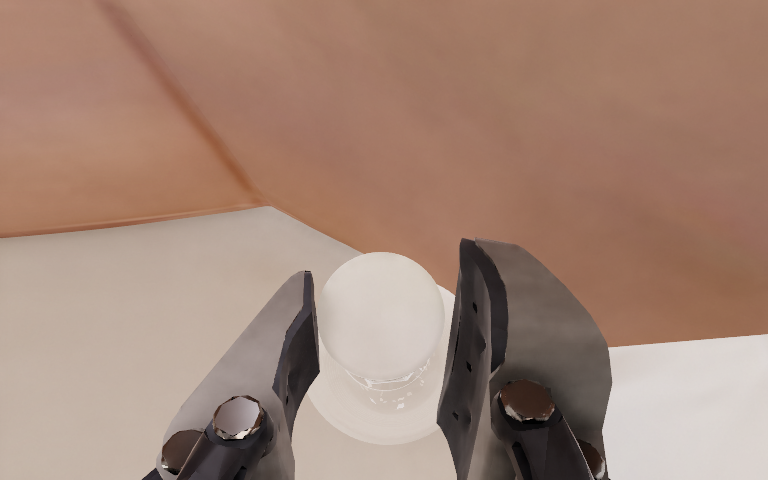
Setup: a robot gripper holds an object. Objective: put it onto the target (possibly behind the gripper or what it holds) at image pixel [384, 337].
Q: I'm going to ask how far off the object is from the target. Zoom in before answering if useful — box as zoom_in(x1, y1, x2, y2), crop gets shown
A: zoom_in(280, 170, 530, 420)
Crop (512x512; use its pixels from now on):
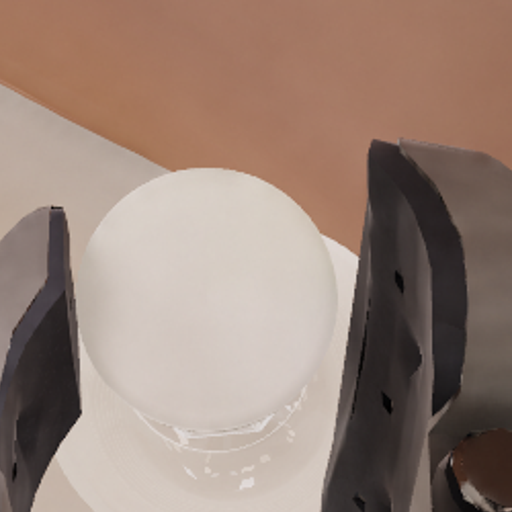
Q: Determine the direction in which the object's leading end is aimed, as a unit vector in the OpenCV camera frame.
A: [0.01, 0.24, 0.97]
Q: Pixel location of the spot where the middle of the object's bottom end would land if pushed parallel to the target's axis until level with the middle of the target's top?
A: (208, 309)
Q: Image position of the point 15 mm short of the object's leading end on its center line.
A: (205, 296)
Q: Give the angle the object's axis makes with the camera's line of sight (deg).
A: 5
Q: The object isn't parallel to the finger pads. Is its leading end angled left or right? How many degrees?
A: 0 degrees
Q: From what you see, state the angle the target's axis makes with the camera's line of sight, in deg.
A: 4
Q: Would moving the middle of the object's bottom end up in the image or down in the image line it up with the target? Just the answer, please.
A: down
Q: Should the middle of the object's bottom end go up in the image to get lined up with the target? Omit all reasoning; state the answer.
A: no
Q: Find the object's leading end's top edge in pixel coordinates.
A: (208, 189)
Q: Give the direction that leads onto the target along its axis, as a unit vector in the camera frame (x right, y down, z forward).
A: [0.01, 0.26, 0.97]
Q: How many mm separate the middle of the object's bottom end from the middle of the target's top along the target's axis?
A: Unclear from nearly end-on: about 0 to 12 mm. A side view would help.
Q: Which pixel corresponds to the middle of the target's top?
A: (214, 342)
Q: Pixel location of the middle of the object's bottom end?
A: (208, 308)
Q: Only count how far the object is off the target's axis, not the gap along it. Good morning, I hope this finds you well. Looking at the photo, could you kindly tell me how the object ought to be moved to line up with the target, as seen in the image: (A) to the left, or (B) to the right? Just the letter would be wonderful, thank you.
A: B
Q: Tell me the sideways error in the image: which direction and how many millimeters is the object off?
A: Left, 0.8 mm
